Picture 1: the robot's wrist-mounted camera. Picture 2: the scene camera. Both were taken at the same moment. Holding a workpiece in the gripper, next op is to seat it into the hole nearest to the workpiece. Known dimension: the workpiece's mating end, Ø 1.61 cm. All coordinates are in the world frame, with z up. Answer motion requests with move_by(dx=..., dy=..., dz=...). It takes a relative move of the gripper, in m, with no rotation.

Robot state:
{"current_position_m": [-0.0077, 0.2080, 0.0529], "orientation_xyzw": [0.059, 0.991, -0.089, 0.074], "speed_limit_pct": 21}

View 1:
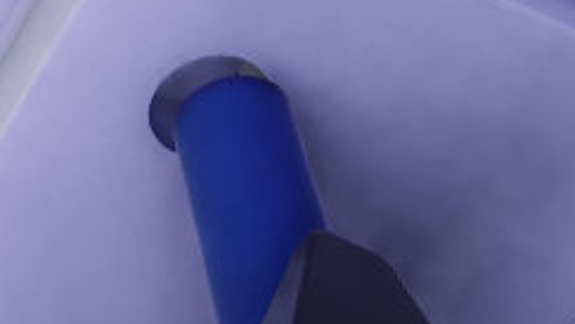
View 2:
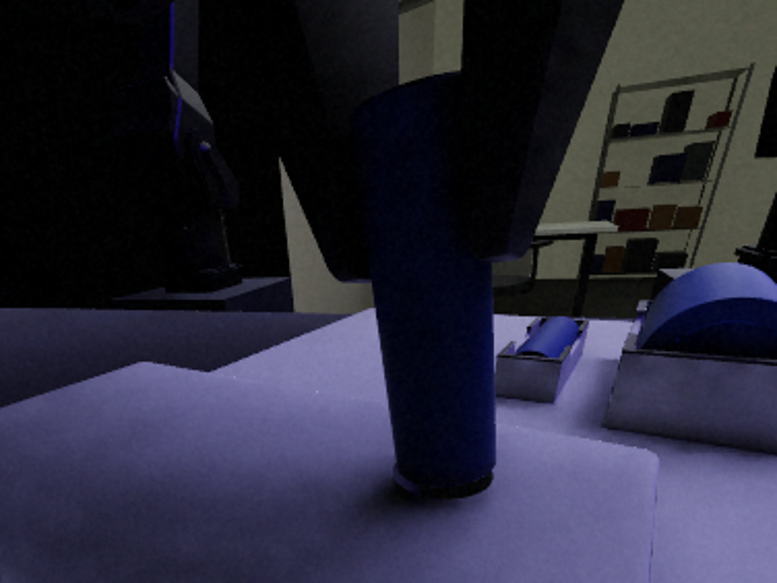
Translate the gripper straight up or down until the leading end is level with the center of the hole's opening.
move_by(dx=0.0000, dy=0.0000, dz=-0.0026)

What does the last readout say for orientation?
[0.059, 0.991, -0.089, 0.074]
